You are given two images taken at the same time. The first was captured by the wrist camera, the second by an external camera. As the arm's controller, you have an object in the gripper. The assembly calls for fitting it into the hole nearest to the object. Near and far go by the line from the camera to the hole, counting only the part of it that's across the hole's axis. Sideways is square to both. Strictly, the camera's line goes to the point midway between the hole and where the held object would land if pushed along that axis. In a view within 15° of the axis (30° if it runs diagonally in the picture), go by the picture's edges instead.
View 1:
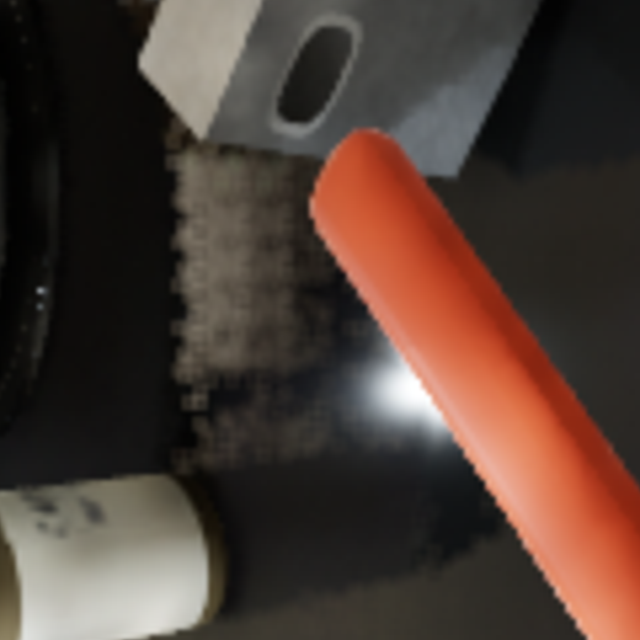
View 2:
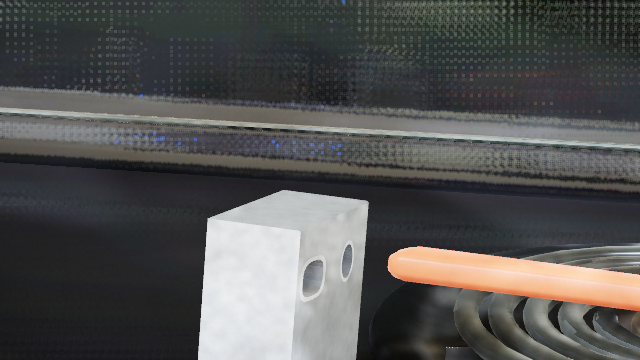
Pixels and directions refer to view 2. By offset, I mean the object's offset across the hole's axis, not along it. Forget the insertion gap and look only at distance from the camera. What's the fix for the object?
Move it away from the camera.
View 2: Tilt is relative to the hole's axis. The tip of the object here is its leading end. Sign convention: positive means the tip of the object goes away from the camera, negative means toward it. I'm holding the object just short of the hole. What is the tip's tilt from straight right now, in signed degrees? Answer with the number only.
8
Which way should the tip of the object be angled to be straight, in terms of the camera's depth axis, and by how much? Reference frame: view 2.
Toward the camera, 8°
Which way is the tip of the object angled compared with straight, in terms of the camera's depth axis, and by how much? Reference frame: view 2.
Away from the camera, 8°
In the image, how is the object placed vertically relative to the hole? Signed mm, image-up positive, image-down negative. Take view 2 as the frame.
+7.7 mm
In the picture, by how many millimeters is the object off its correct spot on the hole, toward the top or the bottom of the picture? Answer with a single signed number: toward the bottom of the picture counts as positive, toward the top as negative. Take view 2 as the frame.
-7.7 mm
